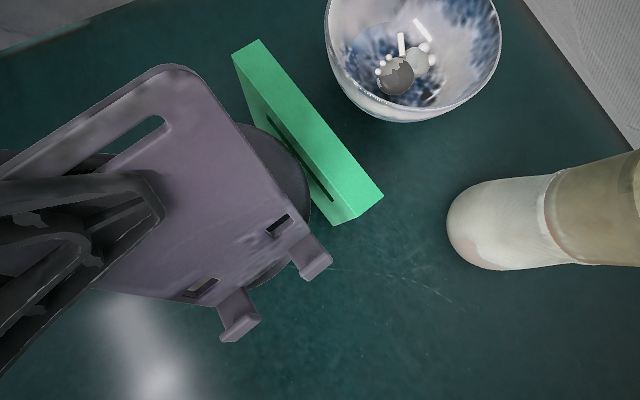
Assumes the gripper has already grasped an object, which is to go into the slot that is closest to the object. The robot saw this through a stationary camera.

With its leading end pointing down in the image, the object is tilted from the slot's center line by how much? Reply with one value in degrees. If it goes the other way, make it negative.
-1
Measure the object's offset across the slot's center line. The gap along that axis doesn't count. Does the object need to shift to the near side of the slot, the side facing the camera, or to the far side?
far
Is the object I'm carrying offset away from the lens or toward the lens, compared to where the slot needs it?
It's offset toward the lens.
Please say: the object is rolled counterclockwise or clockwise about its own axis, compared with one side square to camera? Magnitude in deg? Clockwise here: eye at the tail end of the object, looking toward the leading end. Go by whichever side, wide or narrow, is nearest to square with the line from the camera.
Counterclockwise, 14°
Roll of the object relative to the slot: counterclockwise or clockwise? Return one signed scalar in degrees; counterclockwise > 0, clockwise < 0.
-1
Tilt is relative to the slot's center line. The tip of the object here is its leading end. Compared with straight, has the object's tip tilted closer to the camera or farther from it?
Closer to the camera.
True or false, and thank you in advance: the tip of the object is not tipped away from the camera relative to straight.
True
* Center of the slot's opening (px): (299, 157)
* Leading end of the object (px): (294, 155)
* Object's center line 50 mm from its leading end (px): (214, 214)
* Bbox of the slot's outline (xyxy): [264, 110, 334, 203]
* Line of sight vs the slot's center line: 78°
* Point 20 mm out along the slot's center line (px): (269, 178)
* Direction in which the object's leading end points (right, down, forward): [0.78, -0.61, 0.11]
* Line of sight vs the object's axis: 82°
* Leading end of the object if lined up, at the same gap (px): (294, 161)
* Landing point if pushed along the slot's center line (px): (298, 151)
